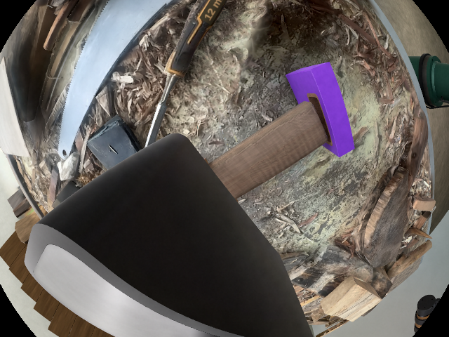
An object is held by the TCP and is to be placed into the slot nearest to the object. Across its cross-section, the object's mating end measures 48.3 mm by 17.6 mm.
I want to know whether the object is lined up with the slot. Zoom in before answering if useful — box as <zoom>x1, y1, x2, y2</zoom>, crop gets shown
<zoom>180, 20, 370, 210</zoom>
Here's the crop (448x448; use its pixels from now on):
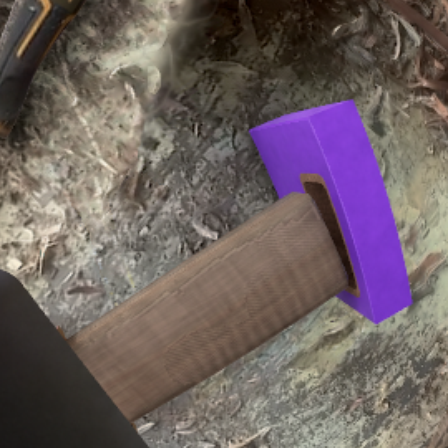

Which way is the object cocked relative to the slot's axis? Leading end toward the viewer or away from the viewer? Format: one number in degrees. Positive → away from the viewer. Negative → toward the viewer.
0

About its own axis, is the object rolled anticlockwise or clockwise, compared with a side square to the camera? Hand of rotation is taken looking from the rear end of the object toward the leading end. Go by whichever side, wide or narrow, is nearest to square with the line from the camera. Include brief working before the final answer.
Across its leading end, its midline runs from (303, 191) to (342, 280)
Square to the camera, that would run from (294, 193) to (352, 282)
So it's rolled about 25° clockwise
=> clockwise

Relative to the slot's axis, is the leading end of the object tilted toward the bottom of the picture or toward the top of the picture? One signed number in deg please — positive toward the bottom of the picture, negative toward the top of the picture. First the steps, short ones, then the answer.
Leading end at (324, 237)
50 mm back along its center line: (234, 296)
If it were straight, that would be at (228, 285)
The difference has a component of 12.6 px toward the bottom of the picture
At about 2.35 px/mm, that's 12.6 / 2.35 = 5.4 mm
Its rear end leans asin(5.4 / 50) = 6° that way, so its leading end points toward the top of the picture
=> -6

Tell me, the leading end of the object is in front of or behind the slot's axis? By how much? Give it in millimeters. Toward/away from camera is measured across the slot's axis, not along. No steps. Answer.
in front, 2.1 mm

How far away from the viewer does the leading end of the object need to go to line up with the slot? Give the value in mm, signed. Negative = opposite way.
2.1

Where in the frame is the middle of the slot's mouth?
(331, 235)

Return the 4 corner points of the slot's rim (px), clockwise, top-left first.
(301, 180), (323, 183), (358, 292), (336, 279)

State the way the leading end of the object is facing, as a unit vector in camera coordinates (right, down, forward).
[0.82, -0.53, -0.22]

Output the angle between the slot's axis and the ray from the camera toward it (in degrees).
67°

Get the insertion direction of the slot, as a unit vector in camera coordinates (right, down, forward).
[0.87, -0.44, -0.22]

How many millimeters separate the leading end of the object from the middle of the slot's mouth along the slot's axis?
4.4 mm
